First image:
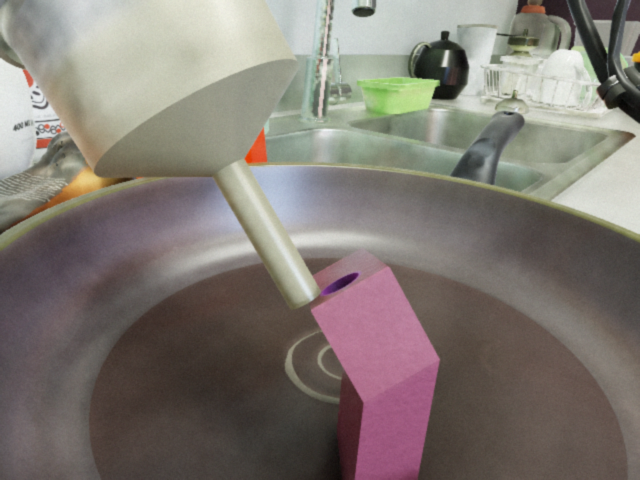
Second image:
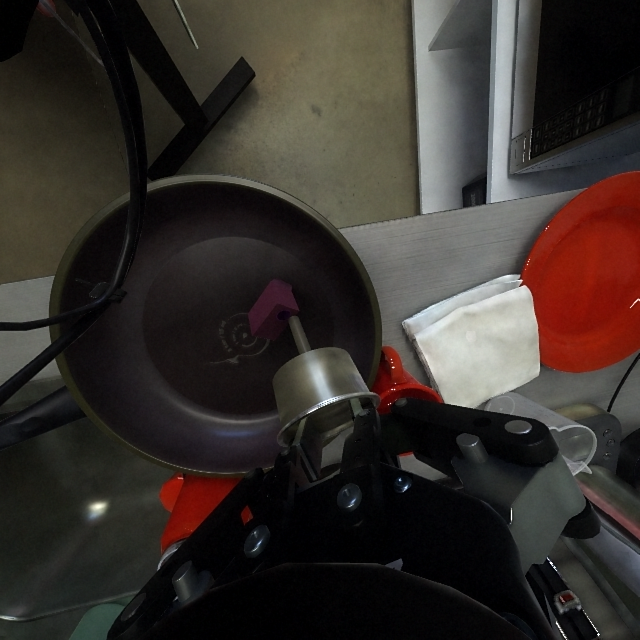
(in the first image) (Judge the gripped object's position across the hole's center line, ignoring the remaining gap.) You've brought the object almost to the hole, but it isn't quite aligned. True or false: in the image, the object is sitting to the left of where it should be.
True
